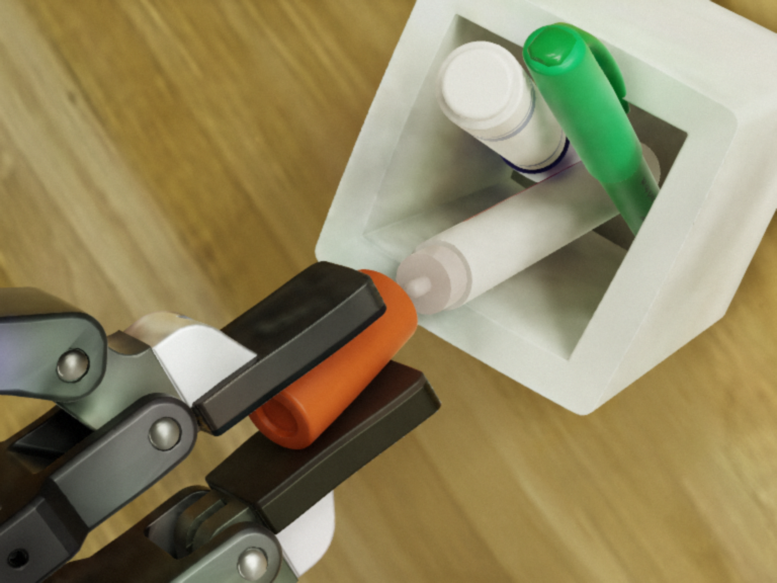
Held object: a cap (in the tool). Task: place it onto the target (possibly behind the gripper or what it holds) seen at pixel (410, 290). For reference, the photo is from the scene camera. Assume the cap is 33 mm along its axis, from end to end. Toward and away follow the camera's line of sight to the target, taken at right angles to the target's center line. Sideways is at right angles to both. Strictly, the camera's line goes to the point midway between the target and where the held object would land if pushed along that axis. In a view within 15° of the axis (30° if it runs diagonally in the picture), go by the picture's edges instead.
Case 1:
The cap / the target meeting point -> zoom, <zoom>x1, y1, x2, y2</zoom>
<zoom>270, 210, 500, 440</zoom>
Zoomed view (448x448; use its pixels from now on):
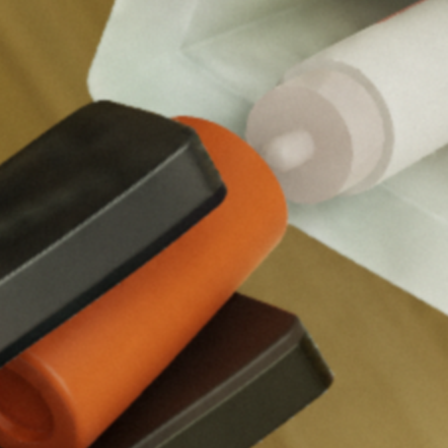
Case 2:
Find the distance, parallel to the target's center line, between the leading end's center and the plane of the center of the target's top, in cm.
1.23 cm
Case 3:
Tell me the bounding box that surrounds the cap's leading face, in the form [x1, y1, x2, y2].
[145, 114, 289, 251]
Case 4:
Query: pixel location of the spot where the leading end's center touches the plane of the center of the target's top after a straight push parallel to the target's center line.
(271, 158)
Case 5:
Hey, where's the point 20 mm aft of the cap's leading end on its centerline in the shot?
(95, 314)
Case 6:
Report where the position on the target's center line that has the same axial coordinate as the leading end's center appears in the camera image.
(218, 182)
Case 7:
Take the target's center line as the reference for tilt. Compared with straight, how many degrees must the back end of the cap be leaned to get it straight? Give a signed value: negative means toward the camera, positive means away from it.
-23°
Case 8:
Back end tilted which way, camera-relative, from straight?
Away from the camera.
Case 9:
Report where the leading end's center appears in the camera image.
(216, 183)
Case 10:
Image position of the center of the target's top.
(273, 157)
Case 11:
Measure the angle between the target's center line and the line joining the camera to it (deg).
27
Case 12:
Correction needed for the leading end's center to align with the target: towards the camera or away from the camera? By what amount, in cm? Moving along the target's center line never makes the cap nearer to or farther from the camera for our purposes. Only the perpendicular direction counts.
0.02 cm towards
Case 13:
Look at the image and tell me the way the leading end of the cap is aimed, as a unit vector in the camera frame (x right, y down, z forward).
[0.54, -0.58, 0.61]
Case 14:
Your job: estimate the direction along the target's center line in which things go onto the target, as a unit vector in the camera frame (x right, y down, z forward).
[0.42, -0.19, 0.89]
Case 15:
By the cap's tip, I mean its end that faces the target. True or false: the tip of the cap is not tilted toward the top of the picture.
False
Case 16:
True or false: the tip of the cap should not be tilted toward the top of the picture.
True
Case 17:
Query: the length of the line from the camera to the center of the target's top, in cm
33.7 cm
